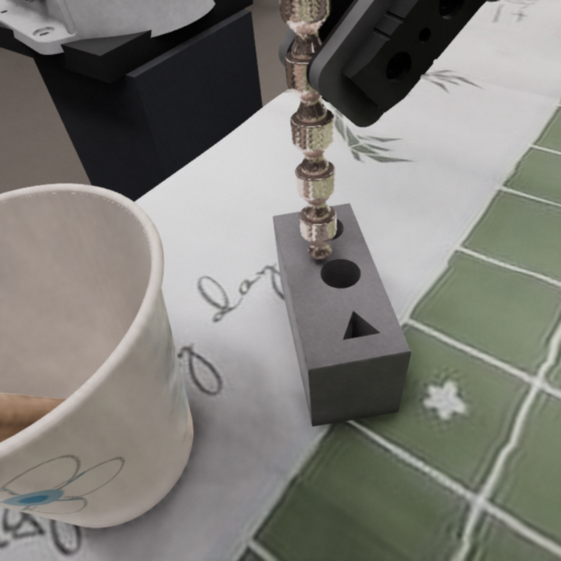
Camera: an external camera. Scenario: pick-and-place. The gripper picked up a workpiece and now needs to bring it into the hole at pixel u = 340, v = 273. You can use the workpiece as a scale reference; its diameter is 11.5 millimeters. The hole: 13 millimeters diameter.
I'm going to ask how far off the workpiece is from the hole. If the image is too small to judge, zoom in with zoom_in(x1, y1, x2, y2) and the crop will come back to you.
zoom_in(190, 160, 400, 370)
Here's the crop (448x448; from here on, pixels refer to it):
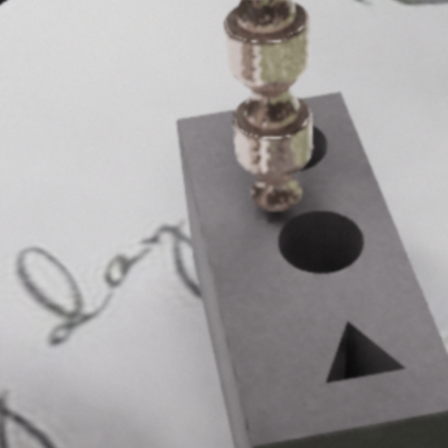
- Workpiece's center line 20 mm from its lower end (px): (270,89)
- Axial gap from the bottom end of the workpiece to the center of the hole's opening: 3 mm
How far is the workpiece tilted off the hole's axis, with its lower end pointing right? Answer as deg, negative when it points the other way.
1
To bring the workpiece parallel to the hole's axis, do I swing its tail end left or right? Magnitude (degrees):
1 deg right
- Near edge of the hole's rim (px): (321,273)
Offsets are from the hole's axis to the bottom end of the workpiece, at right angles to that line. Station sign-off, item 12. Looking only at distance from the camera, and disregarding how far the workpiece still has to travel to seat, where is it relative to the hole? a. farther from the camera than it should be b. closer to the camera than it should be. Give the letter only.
a
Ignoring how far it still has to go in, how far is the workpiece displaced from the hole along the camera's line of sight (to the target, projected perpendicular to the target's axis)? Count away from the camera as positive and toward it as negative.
+7 mm
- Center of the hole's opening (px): (320,241)
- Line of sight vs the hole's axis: 43 deg
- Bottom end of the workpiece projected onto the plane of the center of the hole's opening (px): (277,209)
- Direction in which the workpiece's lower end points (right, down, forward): [0.10, 0.72, 0.69]
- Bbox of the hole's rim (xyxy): [278, 210, 363, 273]
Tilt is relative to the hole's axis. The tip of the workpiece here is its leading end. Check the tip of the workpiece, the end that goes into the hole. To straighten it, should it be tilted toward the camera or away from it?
Away from it
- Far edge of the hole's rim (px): (319,210)
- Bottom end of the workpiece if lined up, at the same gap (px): (320,227)
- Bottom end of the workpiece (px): (276,196)
